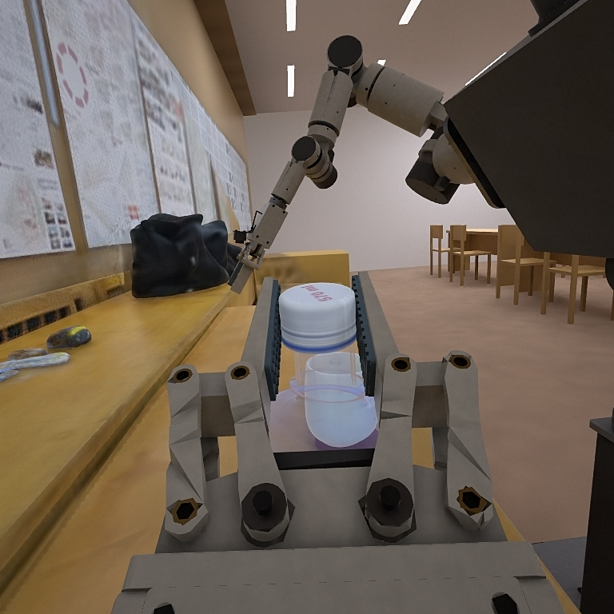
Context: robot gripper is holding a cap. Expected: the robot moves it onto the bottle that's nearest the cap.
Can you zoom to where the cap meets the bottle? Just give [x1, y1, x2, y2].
[250, 250, 390, 390]
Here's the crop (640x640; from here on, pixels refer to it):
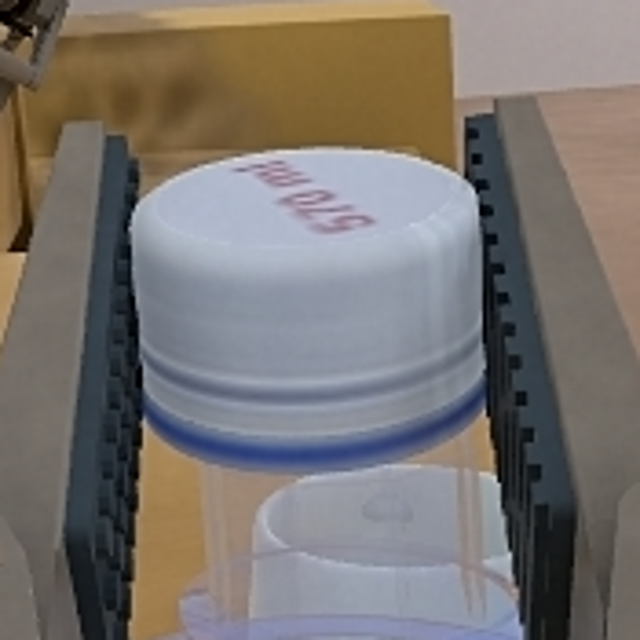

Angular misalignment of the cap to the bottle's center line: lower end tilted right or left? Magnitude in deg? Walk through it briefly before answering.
Lower end at (315, 396)
20 mm back along its center line: (303, 203)
If it were straight, that would be at (302, 196)
The difference has a component of 1.1 px right
At about 10.53 px/mm, that's 1.1 / 10.53 = 0.1 mm
Its top leans asin(0.1 / 20) = 0° that way
Final answer: 0°

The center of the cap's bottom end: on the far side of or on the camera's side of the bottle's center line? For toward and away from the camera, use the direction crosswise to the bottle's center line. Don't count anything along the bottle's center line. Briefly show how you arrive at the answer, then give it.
Lower end at (315, 396), bottle at (335, 440)
Gap along the axis ≈ 3.7 mm
Pushed straight on, it lands at (317, 432)
Its miss has a component of 9.2 px away from the camera
Scale that way ≈ 3.2 px/mm
Offset = 9.2 / 3.2 = 2.9 mm
Final answer: Far side

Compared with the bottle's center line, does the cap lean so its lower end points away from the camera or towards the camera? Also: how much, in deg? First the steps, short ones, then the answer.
If it were straight, the cap would be seen about 73° from end-on
It's seen about 65° from end-on
Its top leans 73 - 65 = 8° towards the camera, so its lower end points away from the camera
Final answer: 8° away

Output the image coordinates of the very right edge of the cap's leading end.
(488, 386)

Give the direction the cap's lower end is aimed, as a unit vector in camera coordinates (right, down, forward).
[0.07, 0.94, 0.35]

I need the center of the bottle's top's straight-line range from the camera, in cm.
17.0 cm
